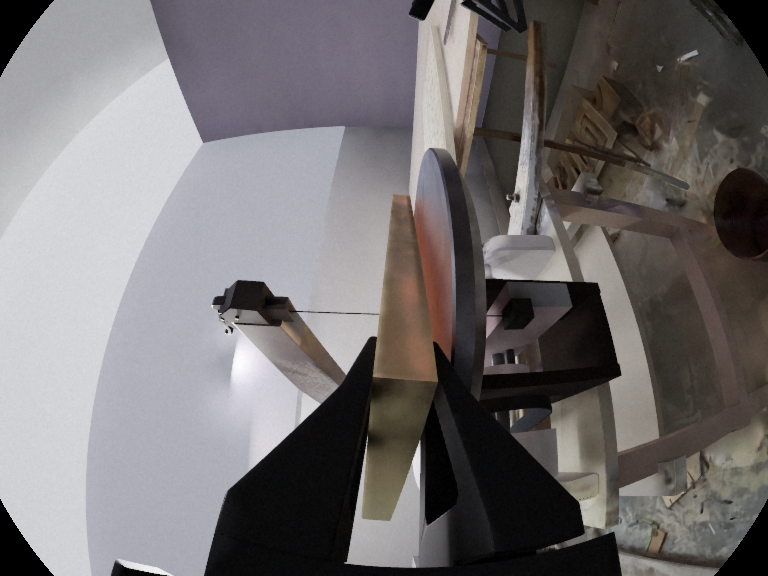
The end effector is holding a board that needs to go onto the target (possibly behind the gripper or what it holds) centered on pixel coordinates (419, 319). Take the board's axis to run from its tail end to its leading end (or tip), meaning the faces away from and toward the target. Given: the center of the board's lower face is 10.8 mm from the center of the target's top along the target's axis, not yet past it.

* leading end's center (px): (404, 321)
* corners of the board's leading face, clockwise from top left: (410, 195), (437, 379), (389, 525), (396, 308)
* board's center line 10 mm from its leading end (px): (390, 320)
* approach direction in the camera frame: [1.00, 0.02, -0.02]
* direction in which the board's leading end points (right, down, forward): [1.00, 0.09, 0.00]
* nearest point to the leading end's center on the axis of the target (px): (404, 319)
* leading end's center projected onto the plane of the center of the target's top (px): (419, 321)
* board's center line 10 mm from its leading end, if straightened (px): (390, 321)
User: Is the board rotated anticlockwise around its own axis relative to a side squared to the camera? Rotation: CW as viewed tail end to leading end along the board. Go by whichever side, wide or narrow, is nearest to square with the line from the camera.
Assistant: no
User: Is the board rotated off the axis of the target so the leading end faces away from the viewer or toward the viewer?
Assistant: away
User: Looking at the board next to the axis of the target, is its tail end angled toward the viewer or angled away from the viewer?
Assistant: toward
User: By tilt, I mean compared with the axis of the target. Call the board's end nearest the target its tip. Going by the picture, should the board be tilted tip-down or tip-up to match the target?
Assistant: tip-up
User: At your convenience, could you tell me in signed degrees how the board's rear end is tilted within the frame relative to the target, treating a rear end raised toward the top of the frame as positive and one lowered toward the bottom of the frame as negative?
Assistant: +4°
